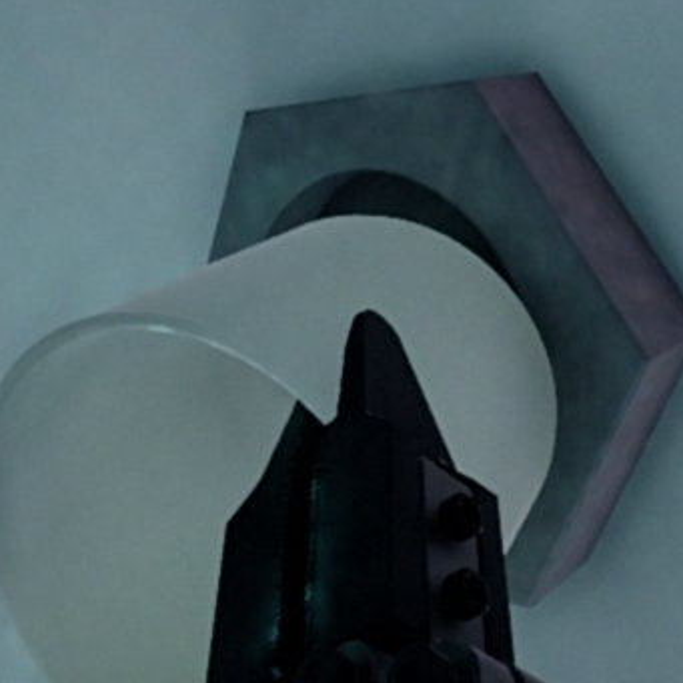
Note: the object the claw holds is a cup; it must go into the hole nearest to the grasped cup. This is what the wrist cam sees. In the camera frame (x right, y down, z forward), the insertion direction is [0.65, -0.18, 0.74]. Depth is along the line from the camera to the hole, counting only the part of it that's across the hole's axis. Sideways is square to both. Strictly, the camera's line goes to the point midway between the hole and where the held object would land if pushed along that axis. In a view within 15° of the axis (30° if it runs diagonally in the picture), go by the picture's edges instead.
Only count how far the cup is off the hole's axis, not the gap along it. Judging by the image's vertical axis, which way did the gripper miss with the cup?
Down

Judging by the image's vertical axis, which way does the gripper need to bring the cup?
Up

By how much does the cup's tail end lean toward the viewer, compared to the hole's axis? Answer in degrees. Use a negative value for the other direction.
11

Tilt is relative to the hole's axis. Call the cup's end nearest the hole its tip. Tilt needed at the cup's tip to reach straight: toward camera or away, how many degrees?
Toward, 11°

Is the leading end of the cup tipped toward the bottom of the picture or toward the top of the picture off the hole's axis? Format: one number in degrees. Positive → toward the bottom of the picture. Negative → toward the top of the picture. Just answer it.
-9

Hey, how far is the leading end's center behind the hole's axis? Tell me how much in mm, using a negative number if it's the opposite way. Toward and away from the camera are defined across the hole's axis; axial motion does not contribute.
-5.8

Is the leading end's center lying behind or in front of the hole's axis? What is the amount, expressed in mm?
in front, 5.8 mm

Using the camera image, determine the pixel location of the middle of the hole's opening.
(377, 345)

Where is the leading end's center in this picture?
(384, 386)

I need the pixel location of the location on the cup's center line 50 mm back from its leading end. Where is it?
(266, 491)

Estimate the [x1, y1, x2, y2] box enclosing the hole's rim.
[251, 169, 533, 516]

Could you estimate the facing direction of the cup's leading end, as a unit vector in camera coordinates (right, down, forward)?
[0.44, -0.25, 0.86]

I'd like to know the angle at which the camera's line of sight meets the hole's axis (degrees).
42 degrees

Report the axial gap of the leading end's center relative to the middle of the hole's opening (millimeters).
9.7 mm

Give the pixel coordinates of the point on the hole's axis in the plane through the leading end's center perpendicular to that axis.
(350, 356)

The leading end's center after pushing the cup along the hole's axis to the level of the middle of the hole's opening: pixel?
(411, 374)
